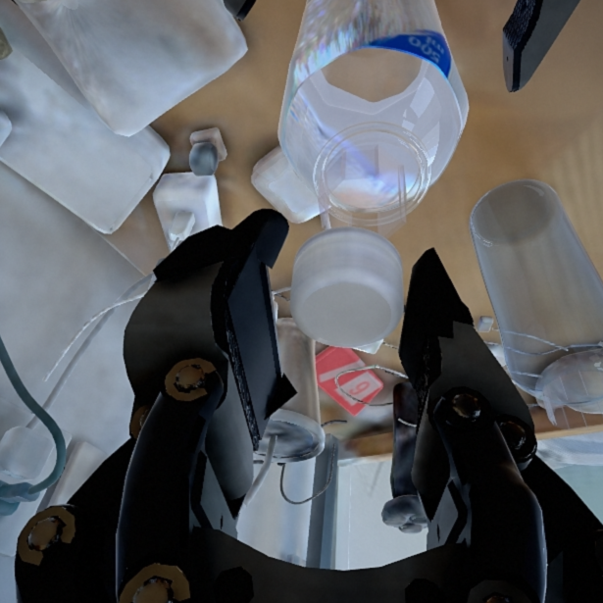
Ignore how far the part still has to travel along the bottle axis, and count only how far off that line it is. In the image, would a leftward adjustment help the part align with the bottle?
No
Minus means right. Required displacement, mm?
-4 mm
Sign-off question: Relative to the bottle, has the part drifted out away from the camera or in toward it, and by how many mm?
Out away from the camera, 14 mm
